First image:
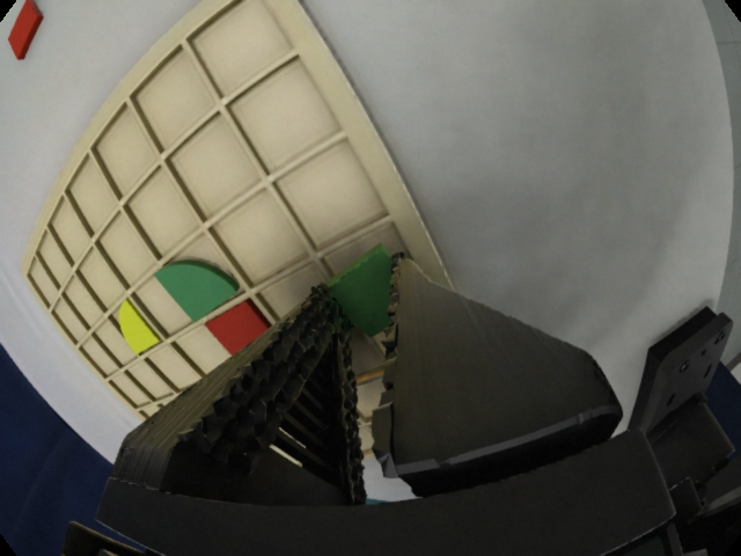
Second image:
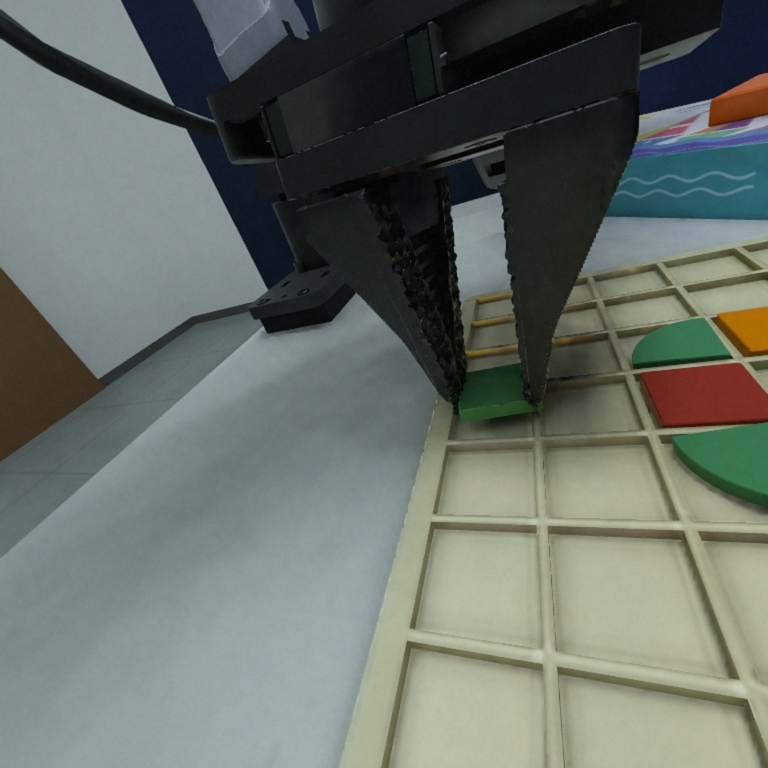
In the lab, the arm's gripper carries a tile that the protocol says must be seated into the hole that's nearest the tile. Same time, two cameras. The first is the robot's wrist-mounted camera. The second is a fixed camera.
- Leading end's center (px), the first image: [375, 290]
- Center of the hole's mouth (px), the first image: [375, 273]
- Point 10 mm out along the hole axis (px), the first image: [375, 288]
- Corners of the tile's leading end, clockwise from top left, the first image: [320, 286], [380, 241], [428, 293], [370, 329]
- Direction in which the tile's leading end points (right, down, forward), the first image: [0.00, -0.56, 0.83]
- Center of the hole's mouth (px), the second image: [490, 411]
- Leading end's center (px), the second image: [495, 396]
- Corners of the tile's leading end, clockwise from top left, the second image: [456, 385], [524, 372], [543, 410], [461, 423]
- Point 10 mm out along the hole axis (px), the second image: [485, 388]
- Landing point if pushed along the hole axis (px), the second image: [496, 404]
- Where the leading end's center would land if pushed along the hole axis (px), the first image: [375, 284]

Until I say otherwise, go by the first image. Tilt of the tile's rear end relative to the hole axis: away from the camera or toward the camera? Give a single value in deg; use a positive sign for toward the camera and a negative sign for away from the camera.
-5

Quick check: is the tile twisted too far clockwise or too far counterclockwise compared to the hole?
counterclockwise

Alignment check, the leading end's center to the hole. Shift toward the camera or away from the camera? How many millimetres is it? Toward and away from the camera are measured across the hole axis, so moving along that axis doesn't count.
4.2 mm toward

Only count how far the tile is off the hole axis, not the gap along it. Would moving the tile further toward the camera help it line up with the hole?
Yes

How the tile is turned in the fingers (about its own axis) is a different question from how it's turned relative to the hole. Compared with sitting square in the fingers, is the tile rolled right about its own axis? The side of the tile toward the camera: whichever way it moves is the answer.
No

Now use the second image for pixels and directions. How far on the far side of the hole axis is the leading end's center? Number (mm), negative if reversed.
3.3

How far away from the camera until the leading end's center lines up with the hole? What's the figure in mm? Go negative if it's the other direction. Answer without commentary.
-3.3

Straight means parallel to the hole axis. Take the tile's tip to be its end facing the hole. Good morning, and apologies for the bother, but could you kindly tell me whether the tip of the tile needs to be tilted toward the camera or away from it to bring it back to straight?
Away
